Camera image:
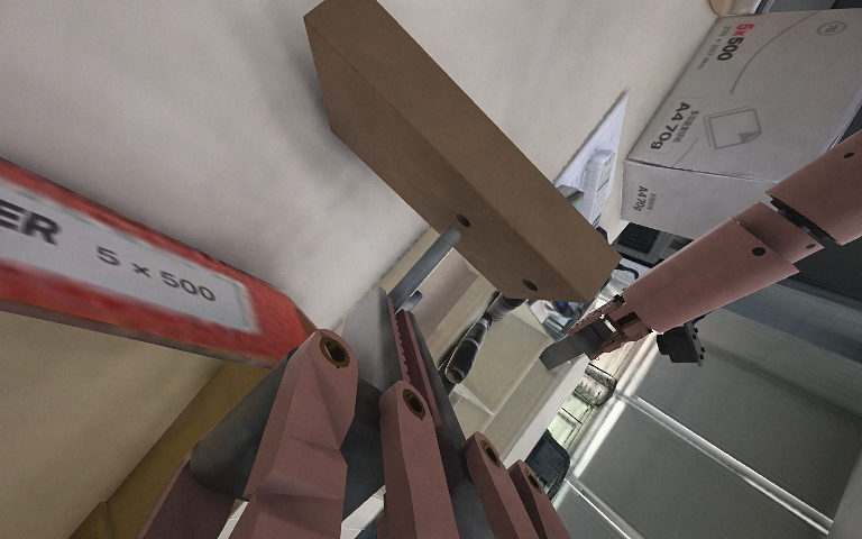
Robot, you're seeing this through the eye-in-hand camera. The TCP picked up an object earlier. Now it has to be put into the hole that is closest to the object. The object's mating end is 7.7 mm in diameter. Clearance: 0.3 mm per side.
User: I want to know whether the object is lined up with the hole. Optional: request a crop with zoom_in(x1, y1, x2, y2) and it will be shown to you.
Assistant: zoom_in(390, 170, 510, 290)
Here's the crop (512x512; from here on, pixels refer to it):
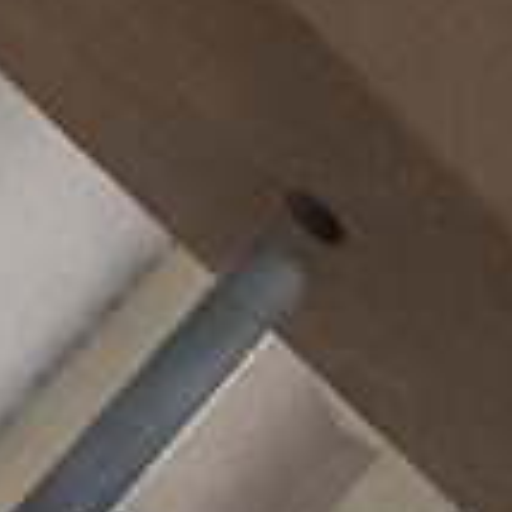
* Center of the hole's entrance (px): (315, 217)
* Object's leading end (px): (281, 261)
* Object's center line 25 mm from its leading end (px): (122, 440)
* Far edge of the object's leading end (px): (274, 268)
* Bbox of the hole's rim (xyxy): [284, 188, 346, 246]
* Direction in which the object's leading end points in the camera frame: [0.66, -0.75, 0.11]
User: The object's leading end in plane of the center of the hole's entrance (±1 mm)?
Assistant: No
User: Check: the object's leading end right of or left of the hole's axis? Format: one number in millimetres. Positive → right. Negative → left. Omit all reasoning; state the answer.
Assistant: 0.4
